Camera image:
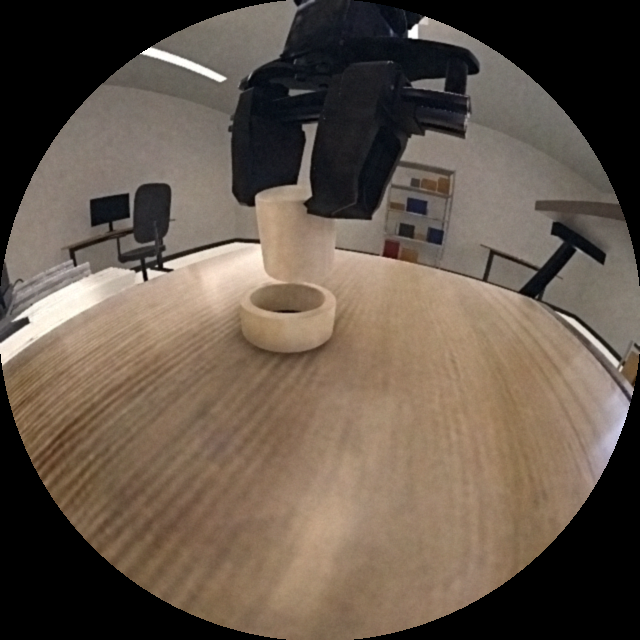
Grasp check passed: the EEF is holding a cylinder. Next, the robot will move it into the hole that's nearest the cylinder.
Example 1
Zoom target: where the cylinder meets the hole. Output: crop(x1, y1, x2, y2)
crop(160, 160, 360, 360)
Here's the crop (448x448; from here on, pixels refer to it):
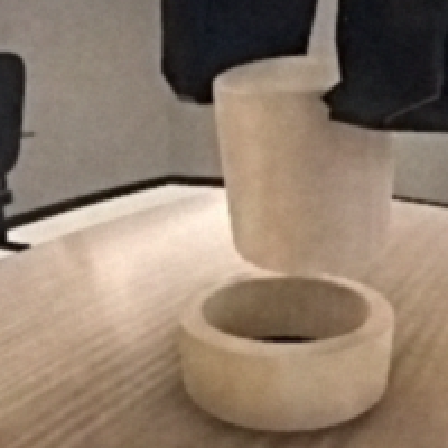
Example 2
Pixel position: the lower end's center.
(311, 231)
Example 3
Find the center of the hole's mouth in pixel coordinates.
(286, 303)
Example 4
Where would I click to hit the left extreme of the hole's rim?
(202, 302)
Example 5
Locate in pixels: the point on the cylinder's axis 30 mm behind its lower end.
(304, 70)
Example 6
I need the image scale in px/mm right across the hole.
5.3
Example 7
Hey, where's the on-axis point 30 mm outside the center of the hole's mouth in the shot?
(291, 141)
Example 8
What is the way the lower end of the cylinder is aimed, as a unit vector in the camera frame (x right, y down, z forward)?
[-0.01, 0.70, 0.71]
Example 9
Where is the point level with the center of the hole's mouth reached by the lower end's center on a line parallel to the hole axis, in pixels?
(308, 298)
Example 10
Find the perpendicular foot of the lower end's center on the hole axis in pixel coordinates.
(287, 234)
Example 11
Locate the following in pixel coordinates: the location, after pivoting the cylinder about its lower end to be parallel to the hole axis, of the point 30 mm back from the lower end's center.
(320, 67)
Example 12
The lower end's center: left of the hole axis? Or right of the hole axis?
Right
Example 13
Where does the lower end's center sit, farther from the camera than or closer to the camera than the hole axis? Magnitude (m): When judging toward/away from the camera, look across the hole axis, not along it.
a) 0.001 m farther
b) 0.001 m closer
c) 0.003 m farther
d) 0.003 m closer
c
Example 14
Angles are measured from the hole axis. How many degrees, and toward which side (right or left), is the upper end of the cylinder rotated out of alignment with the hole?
5.1° to the left
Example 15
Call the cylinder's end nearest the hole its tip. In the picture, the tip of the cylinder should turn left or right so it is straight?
left
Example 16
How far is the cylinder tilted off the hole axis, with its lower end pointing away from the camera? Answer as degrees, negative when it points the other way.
+16.6
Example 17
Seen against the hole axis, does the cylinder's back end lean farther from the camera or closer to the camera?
Closer
